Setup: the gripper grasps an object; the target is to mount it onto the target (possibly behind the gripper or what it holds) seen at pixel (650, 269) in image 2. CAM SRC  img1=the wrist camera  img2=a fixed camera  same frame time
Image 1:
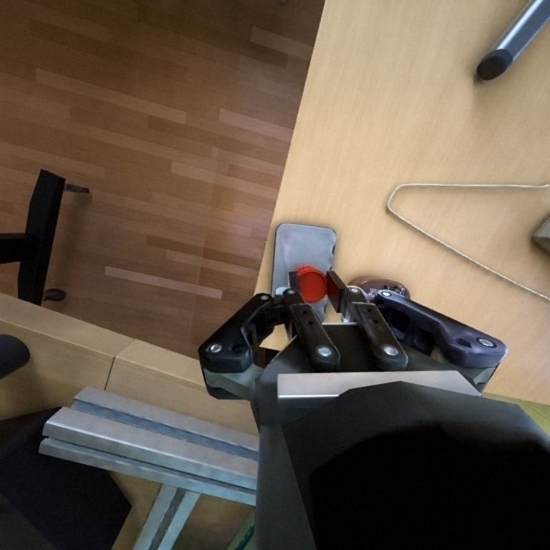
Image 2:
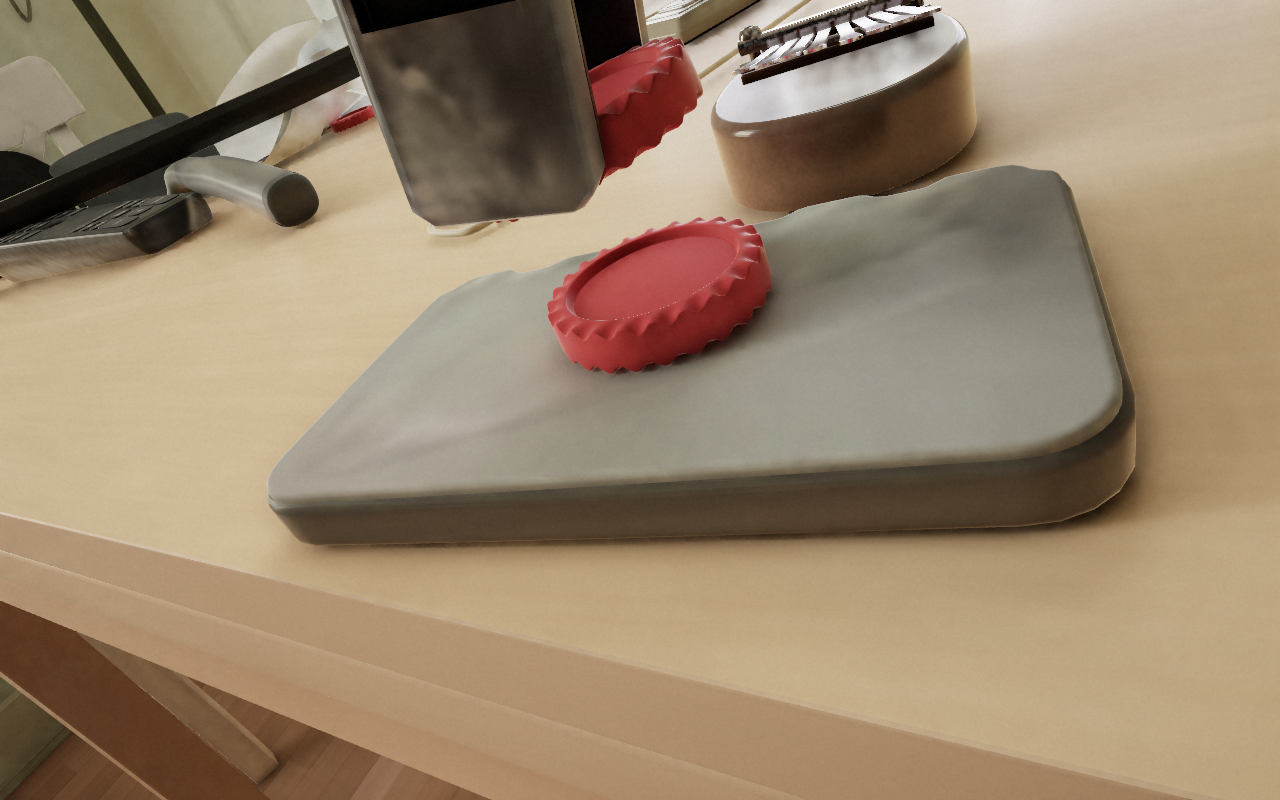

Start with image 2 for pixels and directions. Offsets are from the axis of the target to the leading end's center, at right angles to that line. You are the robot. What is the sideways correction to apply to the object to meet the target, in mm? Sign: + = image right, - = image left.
+2 mm

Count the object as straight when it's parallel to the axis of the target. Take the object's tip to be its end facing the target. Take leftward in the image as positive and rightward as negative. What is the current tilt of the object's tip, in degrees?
-9°

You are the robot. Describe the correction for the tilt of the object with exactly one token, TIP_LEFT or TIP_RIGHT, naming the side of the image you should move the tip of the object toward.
TIP_LEFT

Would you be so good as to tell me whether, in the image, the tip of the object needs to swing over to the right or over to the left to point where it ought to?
It needs to swing 9° over to the left.
